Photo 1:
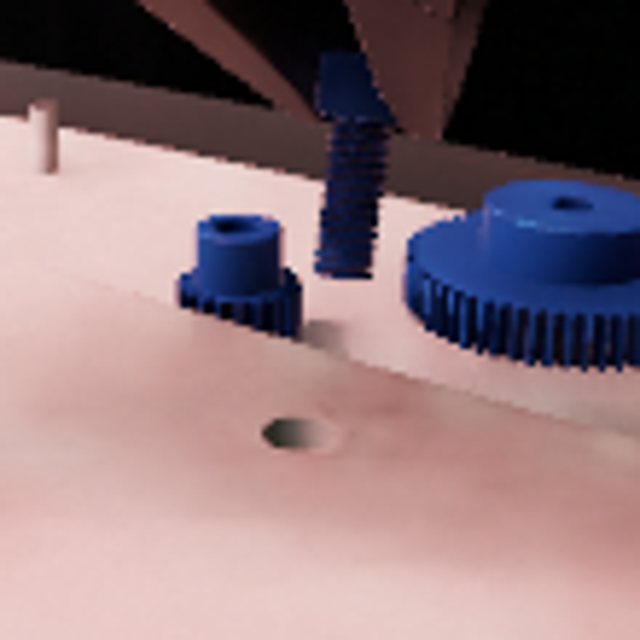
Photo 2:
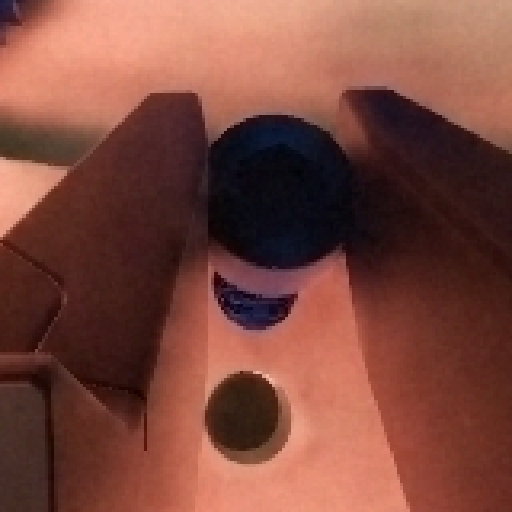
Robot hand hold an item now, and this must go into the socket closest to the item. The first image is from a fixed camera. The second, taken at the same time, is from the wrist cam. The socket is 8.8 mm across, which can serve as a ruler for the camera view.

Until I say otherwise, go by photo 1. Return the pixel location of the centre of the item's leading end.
(341, 275)
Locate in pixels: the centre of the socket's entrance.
(298, 432)
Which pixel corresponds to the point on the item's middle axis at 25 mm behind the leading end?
(368, 79)
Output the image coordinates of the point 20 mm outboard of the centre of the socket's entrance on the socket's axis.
(299, 281)
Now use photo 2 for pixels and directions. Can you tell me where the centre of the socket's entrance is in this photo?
(248, 417)
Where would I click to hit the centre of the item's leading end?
(254, 286)
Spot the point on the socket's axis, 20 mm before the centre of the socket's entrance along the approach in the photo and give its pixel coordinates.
(262, 432)
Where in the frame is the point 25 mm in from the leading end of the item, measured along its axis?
(275, 200)
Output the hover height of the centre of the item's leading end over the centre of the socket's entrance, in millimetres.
16.5 mm
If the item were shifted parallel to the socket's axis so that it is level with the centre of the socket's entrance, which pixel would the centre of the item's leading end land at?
(244, 291)
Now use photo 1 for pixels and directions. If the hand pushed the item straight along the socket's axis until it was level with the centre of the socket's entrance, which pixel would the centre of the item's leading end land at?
(339, 391)
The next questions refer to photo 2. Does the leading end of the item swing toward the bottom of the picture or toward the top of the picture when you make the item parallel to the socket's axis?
up
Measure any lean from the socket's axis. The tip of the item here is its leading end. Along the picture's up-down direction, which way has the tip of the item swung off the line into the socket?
Downward
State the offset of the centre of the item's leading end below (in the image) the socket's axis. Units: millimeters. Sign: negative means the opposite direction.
-12.6
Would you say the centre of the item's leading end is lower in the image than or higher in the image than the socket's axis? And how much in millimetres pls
higher, 12.6 mm
